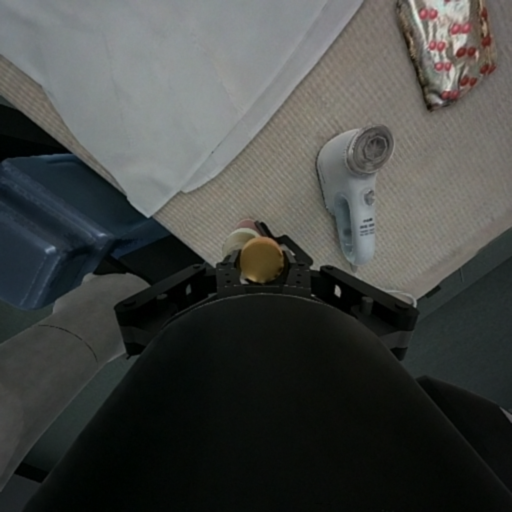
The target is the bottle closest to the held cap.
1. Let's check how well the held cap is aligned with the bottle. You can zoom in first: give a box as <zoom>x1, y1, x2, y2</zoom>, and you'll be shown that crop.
<zoom>190, 160, 330, 300</zoom>
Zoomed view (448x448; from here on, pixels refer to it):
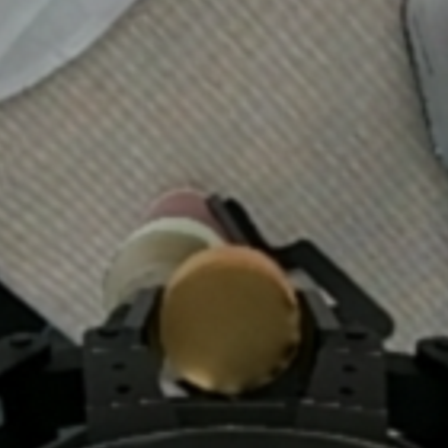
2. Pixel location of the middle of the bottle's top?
(161, 336)
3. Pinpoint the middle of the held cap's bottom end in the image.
(229, 309)
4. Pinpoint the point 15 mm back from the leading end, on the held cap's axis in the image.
(229, 325)
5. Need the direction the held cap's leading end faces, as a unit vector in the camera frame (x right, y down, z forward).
[0.02, -0.31, 0.95]
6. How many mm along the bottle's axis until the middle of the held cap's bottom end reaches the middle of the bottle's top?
Can't tell exactly at this size: probably 0 to 11 mm. A closer look would settle it.
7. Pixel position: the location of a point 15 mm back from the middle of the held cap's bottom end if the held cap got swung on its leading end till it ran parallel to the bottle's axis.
(229, 326)
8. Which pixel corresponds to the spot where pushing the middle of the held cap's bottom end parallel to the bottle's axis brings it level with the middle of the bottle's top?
(228, 302)
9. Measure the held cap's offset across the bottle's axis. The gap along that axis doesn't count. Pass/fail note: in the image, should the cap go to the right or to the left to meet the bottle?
To the left
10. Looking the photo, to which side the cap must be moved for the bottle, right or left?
Left
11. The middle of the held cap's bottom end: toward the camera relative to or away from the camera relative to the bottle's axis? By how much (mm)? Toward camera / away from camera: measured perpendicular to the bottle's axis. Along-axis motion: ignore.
toward, 14.6 mm
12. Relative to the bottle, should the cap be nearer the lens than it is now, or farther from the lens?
Farther
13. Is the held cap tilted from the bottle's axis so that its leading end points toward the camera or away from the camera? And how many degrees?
away, 1 degree
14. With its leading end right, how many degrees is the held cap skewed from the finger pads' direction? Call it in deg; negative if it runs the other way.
0
